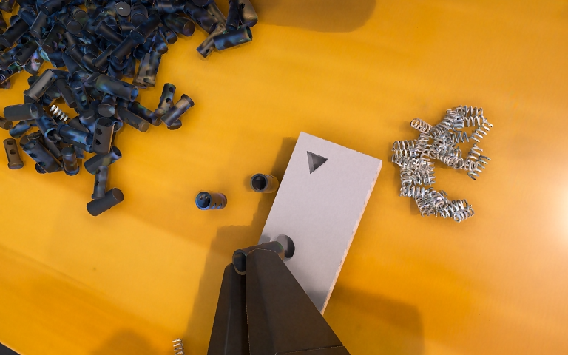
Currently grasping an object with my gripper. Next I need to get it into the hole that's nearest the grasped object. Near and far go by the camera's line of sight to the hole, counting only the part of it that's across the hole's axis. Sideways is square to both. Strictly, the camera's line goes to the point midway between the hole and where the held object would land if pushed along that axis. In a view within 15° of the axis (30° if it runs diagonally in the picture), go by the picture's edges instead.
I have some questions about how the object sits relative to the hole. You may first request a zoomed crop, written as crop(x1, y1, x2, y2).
crop(210, 180, 330, 300)
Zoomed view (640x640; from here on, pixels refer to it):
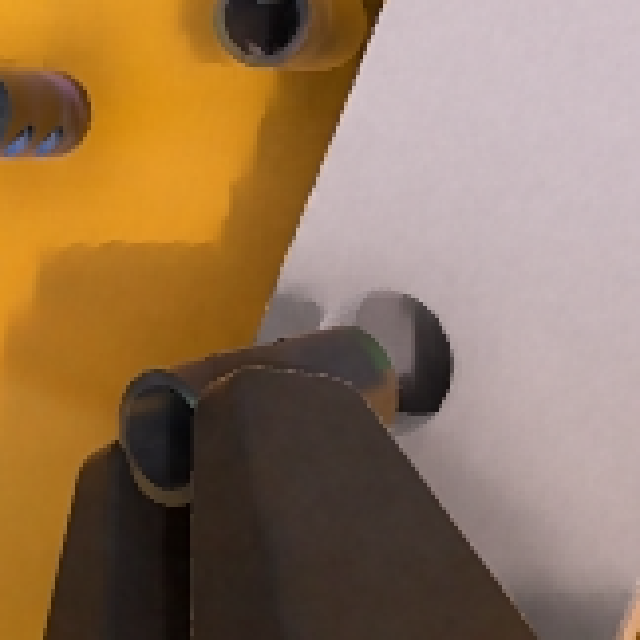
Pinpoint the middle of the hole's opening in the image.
[381, 363]
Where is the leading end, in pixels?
[353, 384]
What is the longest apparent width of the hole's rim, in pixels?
149 px
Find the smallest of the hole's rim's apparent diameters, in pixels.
140 px
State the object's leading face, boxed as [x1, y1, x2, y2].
[308, 323, 401, 445]
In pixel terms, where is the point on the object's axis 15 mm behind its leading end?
[198, 427]
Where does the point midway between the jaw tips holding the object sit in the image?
[220, 419]
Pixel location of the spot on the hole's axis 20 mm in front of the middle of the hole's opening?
[303, 402]
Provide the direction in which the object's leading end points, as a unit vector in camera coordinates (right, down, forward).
[0.63, -0.03, 0.77]
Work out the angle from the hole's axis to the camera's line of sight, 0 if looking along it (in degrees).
17°
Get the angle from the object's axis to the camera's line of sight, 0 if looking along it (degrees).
42°
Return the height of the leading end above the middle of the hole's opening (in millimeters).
15.7 mm
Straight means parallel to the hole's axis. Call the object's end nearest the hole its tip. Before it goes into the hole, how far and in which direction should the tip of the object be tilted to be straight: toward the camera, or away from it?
24° away from the camera
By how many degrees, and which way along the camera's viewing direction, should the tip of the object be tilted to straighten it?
24° away from the camera
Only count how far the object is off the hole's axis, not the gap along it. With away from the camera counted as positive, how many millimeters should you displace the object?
2.3 mm
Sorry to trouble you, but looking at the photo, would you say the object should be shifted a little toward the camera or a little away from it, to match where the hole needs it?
away
